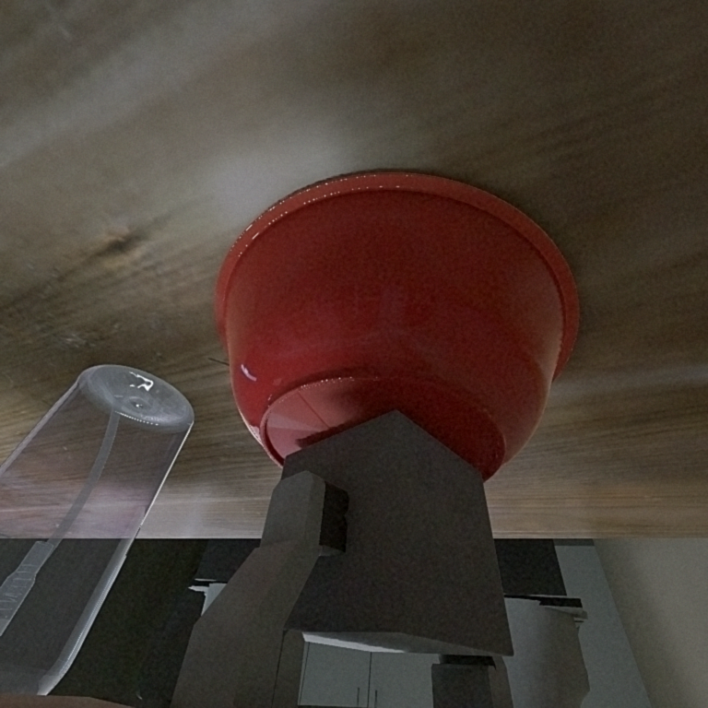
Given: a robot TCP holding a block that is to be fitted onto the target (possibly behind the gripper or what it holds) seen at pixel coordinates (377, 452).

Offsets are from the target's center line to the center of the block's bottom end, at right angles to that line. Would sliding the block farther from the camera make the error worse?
Yes
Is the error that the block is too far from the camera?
Yes
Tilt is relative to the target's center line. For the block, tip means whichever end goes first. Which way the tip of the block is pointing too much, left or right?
It points too much to the left.
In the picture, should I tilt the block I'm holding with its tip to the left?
No
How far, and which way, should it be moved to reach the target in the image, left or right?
2.4 mm left
